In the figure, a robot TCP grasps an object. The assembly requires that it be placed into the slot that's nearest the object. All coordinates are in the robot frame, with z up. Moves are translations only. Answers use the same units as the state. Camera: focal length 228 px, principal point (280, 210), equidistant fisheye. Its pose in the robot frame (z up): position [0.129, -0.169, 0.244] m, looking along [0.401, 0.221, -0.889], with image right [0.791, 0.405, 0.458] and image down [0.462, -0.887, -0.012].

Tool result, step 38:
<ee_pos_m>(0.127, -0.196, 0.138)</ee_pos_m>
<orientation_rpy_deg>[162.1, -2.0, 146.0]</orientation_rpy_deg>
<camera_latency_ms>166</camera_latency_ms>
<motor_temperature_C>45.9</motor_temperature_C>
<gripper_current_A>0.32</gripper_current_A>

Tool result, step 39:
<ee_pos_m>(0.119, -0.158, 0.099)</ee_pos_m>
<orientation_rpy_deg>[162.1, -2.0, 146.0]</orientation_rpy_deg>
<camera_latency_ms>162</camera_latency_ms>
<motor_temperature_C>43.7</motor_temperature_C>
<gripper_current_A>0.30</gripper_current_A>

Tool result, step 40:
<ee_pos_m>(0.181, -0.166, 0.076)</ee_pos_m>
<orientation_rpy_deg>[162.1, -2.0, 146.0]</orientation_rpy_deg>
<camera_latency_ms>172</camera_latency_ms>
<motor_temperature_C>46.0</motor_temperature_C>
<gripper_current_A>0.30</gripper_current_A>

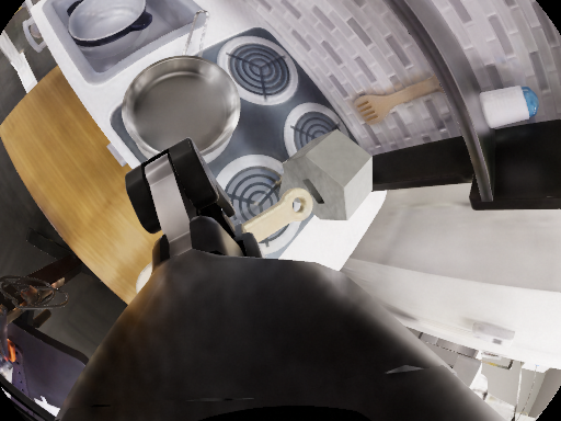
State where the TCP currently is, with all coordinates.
(0.181, -0.166, 0.076)
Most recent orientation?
[162.1, -2.0, 146.0]
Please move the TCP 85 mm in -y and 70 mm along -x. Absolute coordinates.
(0.111, -0.251, 0.076)
